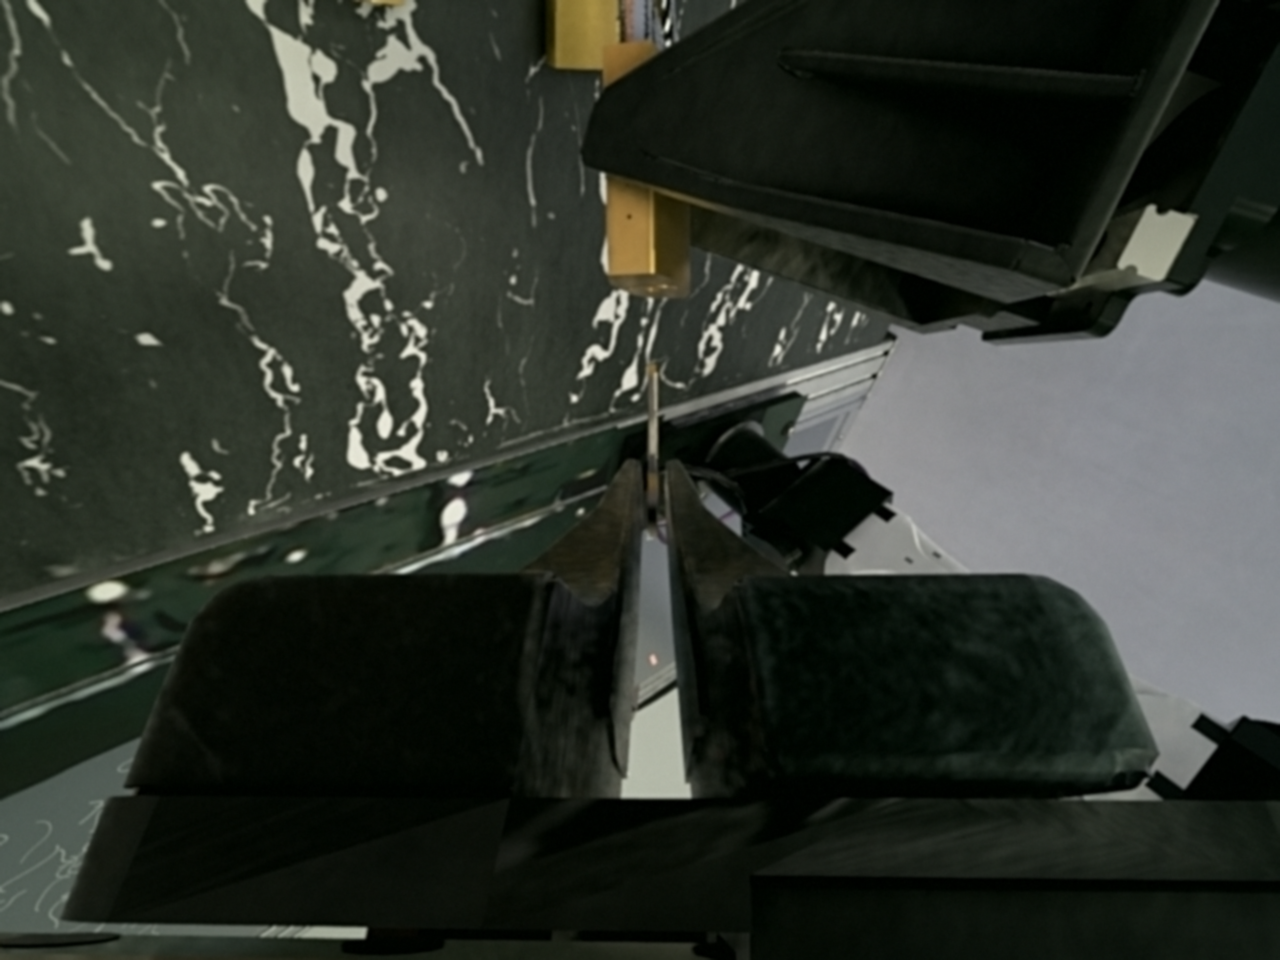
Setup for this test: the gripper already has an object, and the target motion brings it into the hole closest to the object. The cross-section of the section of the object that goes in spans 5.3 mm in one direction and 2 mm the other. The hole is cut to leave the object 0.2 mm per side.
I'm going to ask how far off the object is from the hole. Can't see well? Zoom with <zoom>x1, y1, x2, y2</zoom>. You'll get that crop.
<zoom>490, 200, 780, 490</zoom>
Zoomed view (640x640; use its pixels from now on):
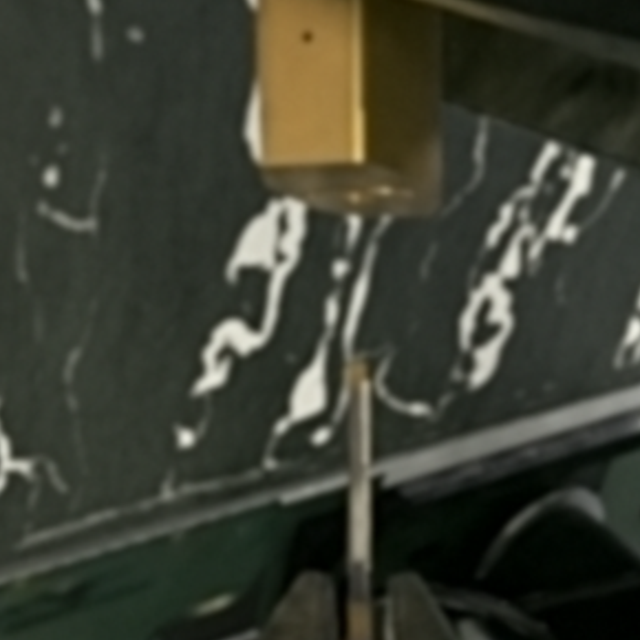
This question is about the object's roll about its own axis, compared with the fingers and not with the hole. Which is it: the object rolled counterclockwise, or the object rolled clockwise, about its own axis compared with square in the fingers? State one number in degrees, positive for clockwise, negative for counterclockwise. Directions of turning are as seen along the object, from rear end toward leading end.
-2
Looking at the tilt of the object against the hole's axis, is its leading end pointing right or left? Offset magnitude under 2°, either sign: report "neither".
neither
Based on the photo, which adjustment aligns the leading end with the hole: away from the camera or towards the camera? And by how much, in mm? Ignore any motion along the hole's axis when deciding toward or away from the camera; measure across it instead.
0 mm
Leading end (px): (357, 363)
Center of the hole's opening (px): (359, 197)
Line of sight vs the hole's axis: 84°
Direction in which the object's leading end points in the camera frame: [-0.01, -0.98, -0.21]
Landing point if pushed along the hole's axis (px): (355, 197)
